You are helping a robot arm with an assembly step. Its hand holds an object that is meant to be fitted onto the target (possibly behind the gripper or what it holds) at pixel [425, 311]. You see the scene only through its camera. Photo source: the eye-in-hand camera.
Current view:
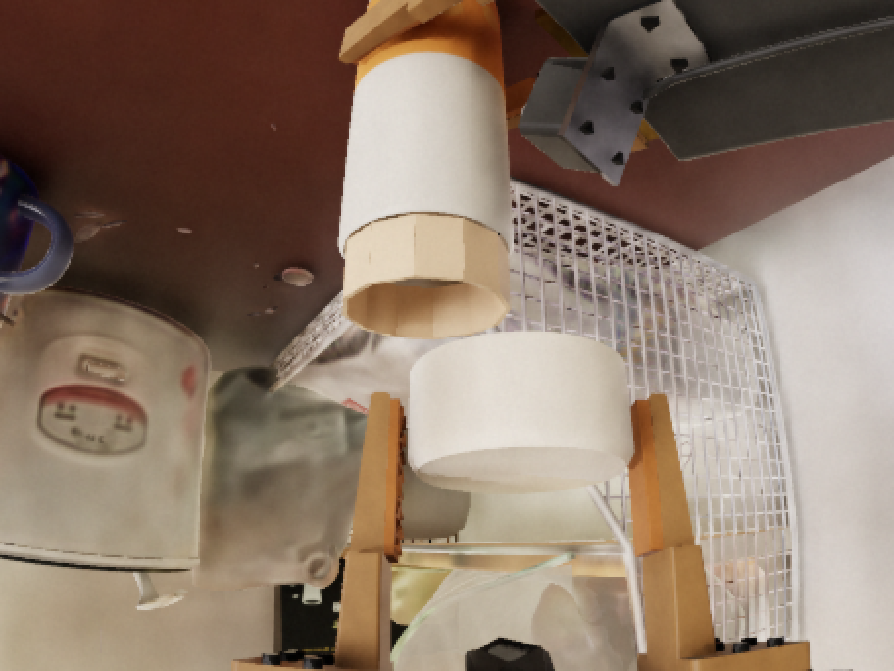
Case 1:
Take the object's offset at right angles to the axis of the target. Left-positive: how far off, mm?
-23.7 mm

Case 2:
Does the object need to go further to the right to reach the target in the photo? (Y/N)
N

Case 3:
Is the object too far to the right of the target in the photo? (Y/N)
Y

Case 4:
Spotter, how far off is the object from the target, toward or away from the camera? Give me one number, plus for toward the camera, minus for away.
+18.4 mm

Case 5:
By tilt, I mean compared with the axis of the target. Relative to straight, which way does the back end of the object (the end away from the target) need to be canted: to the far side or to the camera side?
Far side
